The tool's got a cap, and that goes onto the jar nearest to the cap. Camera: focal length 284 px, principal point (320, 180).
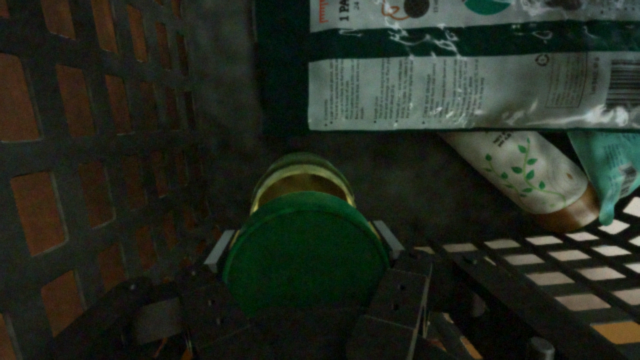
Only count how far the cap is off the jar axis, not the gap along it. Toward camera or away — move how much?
8 mm toward the camera.

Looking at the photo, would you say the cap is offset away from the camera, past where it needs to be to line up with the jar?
Yes

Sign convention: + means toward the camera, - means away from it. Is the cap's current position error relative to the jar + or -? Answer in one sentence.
The error is -.

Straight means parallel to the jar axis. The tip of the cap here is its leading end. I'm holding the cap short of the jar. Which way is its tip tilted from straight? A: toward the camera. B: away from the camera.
B

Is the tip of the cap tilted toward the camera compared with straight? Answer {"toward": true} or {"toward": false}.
{"toward": false}

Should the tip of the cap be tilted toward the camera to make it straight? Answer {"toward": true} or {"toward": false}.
{"toward": true}
